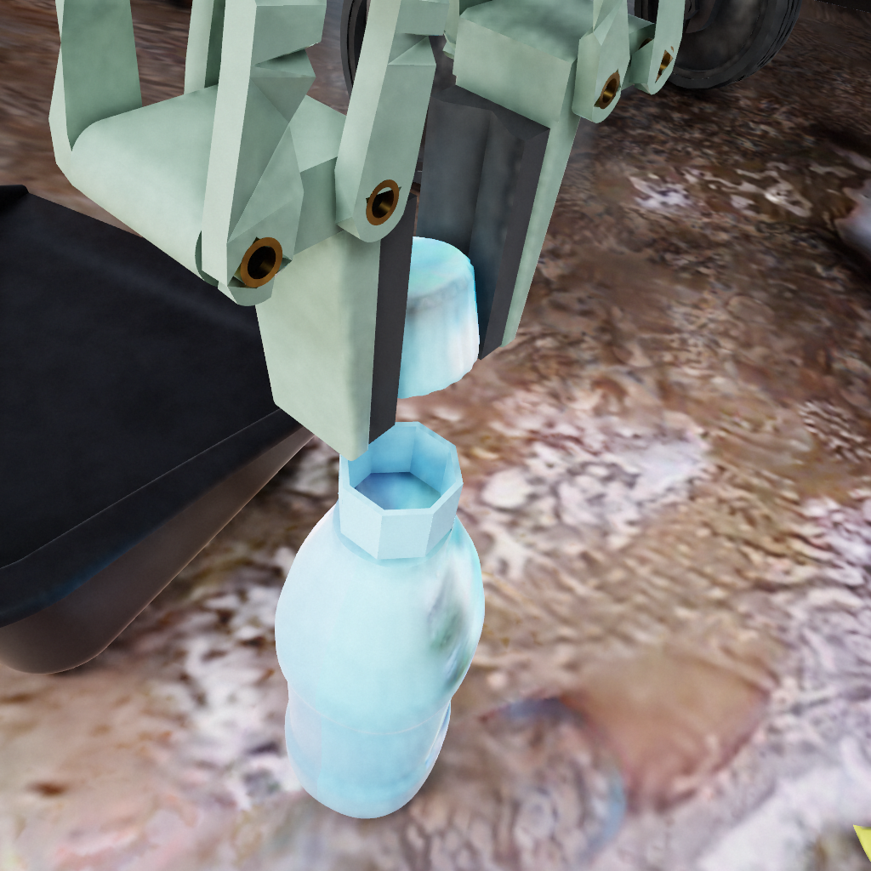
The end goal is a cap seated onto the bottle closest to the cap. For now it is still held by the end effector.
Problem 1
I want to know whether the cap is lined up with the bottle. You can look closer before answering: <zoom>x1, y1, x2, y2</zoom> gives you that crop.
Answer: <zoom>230, 210, 620, 600</zoom>
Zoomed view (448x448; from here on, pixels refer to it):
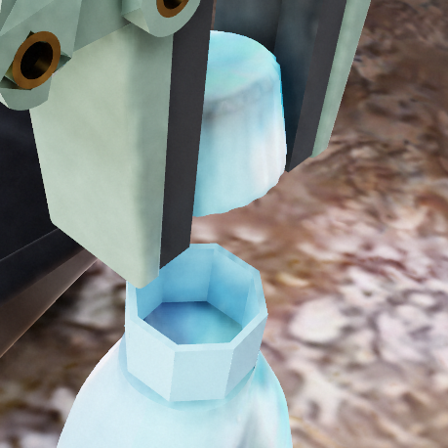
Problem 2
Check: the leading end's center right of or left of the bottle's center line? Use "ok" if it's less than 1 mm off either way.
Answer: left
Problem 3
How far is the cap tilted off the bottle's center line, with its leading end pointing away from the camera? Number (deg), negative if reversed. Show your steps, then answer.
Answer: If it were straight, the cap would be seen about 48° from end-on
It's seen about 58° from end-on
Its top leans 58 - 48 = 10° away from the camera, so its leading end points towards the camera
Answer: -10
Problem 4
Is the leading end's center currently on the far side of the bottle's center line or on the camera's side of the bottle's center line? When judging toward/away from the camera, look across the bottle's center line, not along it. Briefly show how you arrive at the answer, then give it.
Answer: Leading end at (199, 166), bottle at (197, 294)
Gap along the axis ≈ 15.3 mm
Pushed straight on, it lands at (192, 224)
Its miss has a component of 68.5 px away from the camera
Scale that way ≈ 3.97 px/mm
Offset = 68.5 / 3.97 = 17.3 mm
Answer: far side
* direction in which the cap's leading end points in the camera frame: [0.07, 0.78, 0.63]
